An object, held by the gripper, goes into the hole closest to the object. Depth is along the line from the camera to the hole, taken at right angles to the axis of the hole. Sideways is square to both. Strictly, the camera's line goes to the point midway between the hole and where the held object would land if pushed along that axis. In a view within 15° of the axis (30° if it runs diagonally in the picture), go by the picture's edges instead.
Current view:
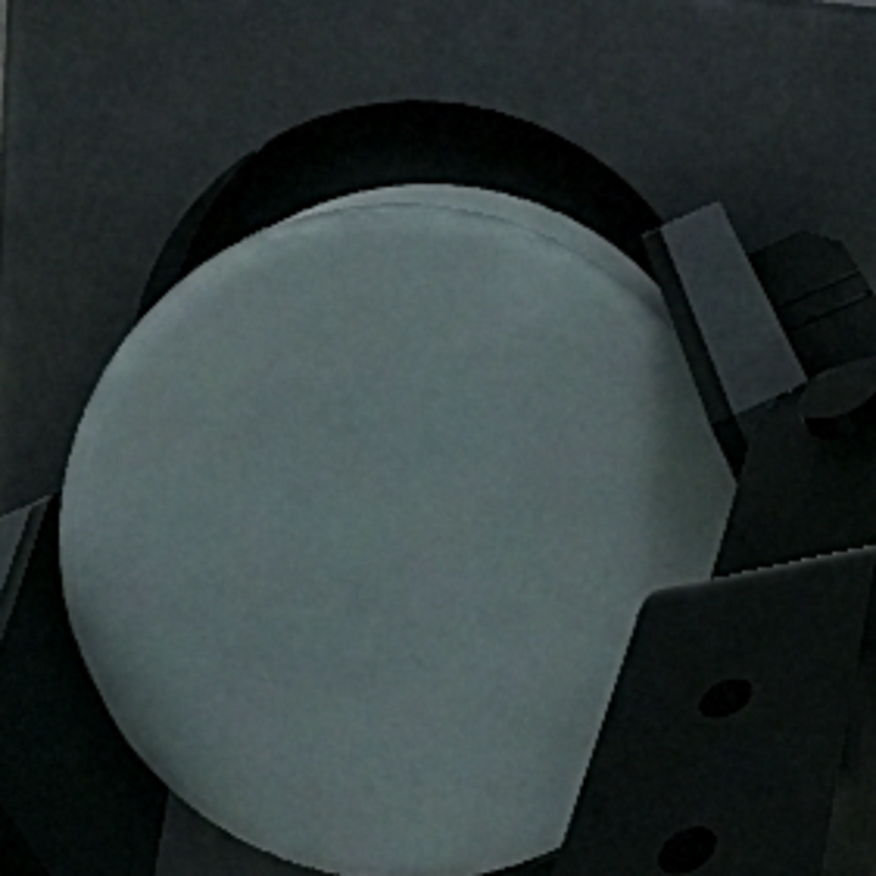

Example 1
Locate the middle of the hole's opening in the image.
[424, 398]
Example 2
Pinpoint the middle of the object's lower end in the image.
[432, 486]
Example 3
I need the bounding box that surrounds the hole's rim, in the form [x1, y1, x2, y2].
[130, 102, 722, 679]
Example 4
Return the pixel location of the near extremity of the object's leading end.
[569, 217]
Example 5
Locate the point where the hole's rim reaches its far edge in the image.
[298, 648]
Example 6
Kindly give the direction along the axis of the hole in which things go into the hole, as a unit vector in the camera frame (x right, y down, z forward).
[0.05, -0.19, 0.98]
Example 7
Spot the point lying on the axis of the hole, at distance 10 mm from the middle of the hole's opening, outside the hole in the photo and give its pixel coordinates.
[407, 430]
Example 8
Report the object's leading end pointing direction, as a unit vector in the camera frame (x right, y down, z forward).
[0.01, -0.10, 1.00]
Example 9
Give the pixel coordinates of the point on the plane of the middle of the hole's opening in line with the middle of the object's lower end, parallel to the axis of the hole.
[446, 455]
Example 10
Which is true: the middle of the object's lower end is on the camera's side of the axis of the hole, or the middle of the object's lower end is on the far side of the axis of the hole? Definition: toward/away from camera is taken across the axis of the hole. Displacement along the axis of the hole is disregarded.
far side
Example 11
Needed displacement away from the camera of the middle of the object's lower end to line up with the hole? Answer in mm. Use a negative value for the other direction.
-3.8
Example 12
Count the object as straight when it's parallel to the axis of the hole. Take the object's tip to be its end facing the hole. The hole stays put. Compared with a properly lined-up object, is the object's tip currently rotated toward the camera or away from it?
The tip is rotated 6° away from the camera.
